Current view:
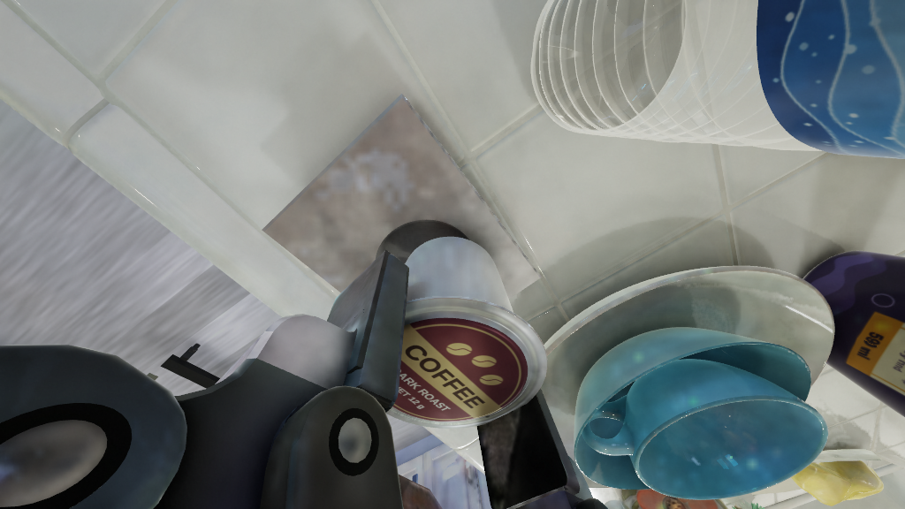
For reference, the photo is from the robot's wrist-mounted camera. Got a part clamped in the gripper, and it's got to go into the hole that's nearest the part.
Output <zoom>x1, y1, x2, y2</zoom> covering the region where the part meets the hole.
<zoom>310, 200, 560, 450</zoom>
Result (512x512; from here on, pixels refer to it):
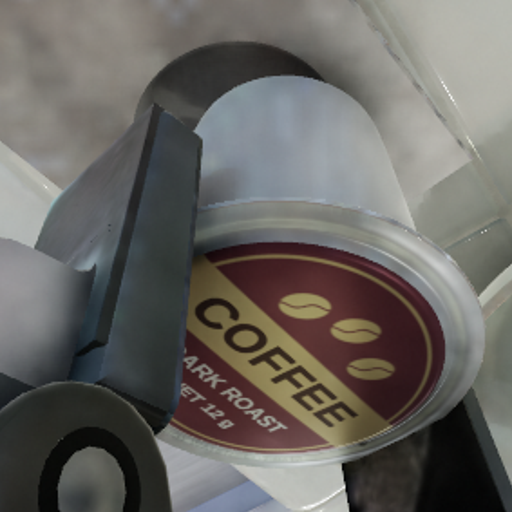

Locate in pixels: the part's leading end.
(286, 157)

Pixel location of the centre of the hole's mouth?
(239, 140)

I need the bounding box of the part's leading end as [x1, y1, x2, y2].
[192, 72, 380, 228]

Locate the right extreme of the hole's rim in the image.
(343, 132)

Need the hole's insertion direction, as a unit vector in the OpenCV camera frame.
[-0.08, -0.44, 0.89]

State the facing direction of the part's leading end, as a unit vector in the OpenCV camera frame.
[0.00, -0.49, 0.87]

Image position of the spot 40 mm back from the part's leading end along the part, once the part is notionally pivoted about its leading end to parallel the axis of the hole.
(309, 311)

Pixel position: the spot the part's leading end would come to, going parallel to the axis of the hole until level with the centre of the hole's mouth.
(285, 151)

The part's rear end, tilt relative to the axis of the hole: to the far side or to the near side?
Far side

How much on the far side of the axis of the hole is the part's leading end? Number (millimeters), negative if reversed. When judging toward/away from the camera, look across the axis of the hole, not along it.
3.4

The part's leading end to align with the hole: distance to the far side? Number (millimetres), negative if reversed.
-3.4

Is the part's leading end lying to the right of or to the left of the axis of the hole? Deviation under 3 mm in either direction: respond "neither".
Right

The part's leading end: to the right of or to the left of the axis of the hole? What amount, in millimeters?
Right, 9.0 mm

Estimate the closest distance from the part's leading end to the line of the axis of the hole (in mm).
9.6 mm

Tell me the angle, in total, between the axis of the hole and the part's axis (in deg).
6 degrees
